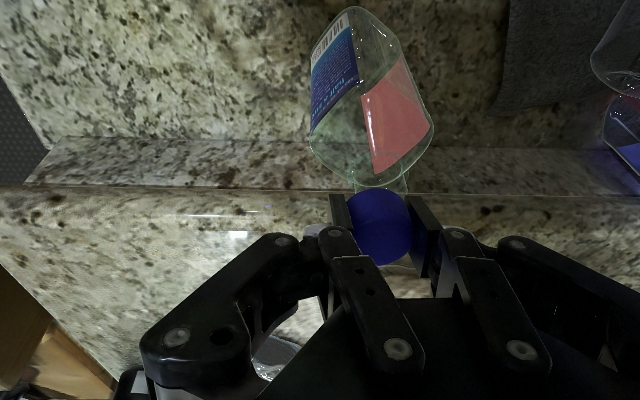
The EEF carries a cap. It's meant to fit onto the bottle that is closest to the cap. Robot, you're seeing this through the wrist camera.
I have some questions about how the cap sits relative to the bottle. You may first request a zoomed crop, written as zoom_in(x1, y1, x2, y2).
zoom_in(290, 140, 430, 280)
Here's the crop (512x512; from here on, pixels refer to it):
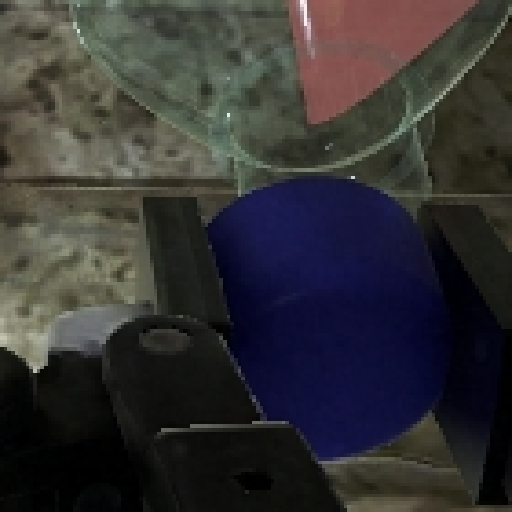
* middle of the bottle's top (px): (334, 201)
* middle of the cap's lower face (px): (305, 277)
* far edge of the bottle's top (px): (344, 264)
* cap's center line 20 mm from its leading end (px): (330, 382)
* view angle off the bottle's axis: 45.4 deg
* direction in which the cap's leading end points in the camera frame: [-0.02, -0.57, 0.82]
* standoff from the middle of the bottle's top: 13 mm
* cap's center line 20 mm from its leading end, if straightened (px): (324, 403)
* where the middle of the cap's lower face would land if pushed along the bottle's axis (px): (294, 206)

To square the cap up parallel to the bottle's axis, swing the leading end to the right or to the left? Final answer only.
right

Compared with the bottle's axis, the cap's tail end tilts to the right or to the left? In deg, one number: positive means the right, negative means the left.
3.0

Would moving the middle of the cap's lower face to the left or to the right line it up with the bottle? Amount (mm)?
right, 5 mm

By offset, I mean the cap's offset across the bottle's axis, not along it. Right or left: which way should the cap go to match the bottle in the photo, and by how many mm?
Right, 5 mm

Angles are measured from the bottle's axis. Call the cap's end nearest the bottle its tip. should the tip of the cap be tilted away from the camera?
no
